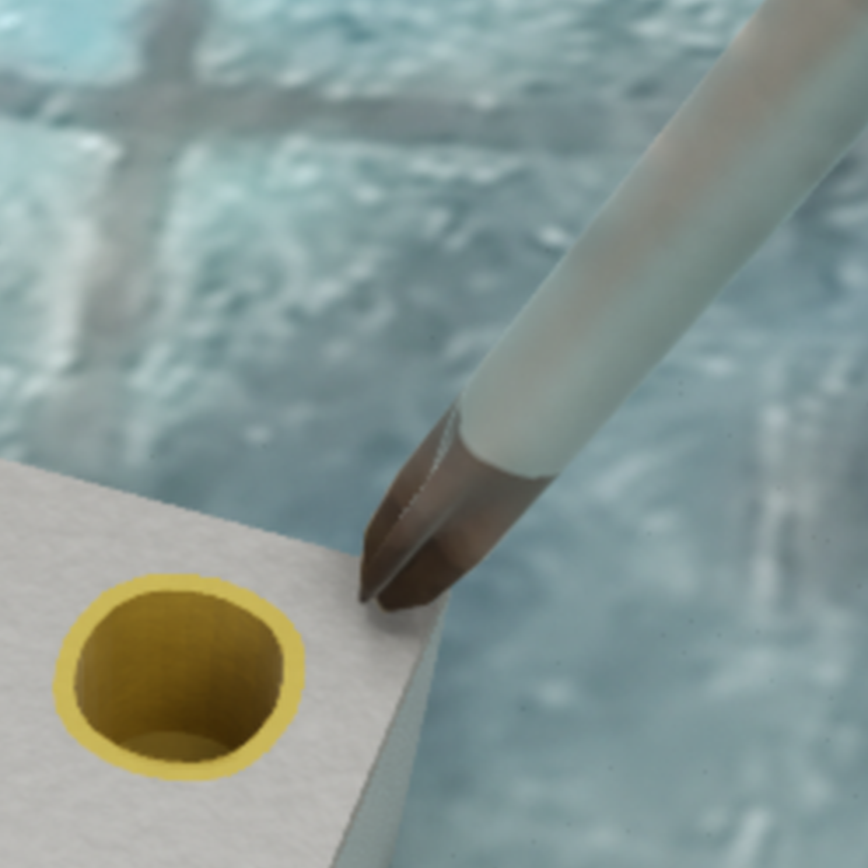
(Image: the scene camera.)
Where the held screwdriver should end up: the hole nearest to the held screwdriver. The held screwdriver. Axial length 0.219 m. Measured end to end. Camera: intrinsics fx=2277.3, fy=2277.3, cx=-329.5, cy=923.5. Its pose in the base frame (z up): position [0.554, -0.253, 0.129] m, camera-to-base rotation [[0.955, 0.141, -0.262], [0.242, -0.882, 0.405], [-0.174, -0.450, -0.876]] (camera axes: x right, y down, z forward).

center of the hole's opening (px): [178, 674]
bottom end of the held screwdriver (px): [373, 596]
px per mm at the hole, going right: 20.2
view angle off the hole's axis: 33°
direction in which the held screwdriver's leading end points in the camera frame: [-0.22, 0.46, 0.86]
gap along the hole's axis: 1.7 mm
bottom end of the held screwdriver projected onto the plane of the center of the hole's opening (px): [370, 616]
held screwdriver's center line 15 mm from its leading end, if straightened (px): [406, 399]
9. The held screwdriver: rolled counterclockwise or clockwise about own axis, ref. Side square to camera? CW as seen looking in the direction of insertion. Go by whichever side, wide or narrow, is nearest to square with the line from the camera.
counterclockwise
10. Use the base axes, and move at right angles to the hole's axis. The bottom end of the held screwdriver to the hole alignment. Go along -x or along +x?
-x
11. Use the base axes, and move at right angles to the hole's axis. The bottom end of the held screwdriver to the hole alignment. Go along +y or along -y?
-y
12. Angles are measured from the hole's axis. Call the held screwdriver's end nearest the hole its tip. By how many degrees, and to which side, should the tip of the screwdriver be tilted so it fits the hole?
22° to the right
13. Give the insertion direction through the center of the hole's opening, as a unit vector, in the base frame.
[0.00, 0.00, -1.00]
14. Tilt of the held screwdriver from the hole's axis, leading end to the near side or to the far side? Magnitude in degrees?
5° to the near side
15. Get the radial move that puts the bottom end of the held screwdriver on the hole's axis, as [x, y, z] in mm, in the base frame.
[-8.8, -4.7, 0.0]
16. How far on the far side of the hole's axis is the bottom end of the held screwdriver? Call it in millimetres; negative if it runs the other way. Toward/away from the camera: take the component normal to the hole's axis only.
+4.3
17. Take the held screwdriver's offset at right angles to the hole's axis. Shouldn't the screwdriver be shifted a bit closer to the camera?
Yes
